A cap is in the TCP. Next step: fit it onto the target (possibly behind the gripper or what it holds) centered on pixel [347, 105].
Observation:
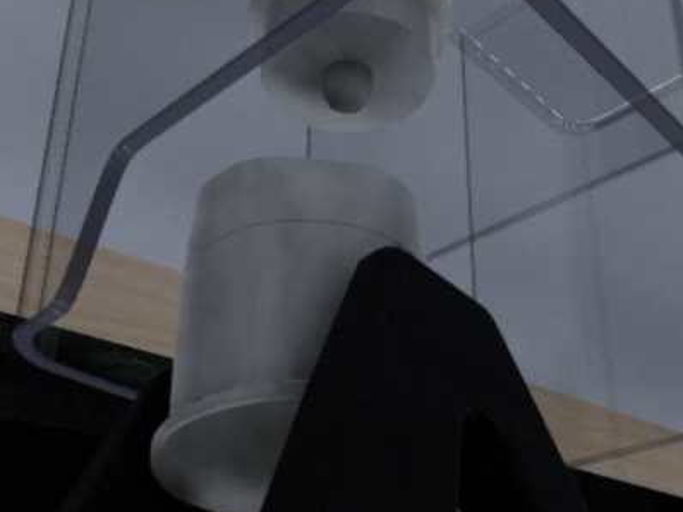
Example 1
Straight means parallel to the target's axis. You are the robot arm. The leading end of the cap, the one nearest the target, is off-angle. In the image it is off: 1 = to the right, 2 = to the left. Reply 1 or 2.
2
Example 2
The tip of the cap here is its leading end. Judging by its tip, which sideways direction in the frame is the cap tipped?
Left
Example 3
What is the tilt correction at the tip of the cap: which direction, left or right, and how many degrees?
Right, 2°
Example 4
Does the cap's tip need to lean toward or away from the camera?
It needs to lean toward the camera.
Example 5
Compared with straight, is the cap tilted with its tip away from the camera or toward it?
It's tilted with its tip away from the camera.
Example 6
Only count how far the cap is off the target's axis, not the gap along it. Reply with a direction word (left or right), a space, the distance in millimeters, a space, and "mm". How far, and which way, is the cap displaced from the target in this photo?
left 4.1 mm
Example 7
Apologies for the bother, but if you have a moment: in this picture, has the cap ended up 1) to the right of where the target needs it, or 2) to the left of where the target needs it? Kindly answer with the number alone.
2
